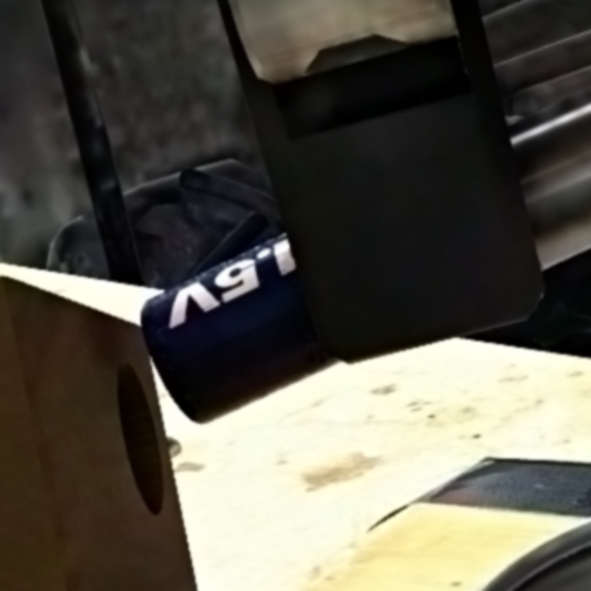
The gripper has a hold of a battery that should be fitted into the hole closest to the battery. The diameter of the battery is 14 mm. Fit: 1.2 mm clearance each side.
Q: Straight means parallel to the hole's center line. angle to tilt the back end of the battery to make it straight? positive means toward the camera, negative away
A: -5.5°
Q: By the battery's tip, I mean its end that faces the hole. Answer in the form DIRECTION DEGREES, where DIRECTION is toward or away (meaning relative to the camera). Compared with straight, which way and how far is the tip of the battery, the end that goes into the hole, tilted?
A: away 5.5
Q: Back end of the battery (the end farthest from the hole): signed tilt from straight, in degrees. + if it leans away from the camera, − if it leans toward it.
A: -5.5°
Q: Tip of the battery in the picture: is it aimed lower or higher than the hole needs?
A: lower
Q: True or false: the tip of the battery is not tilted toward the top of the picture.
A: True
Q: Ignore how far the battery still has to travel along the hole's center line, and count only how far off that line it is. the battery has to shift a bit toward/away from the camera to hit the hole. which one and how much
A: away, 3 mm
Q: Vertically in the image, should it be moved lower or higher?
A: Lower
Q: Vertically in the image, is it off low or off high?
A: High
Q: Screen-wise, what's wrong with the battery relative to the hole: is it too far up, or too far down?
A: It's too far up on the screen.
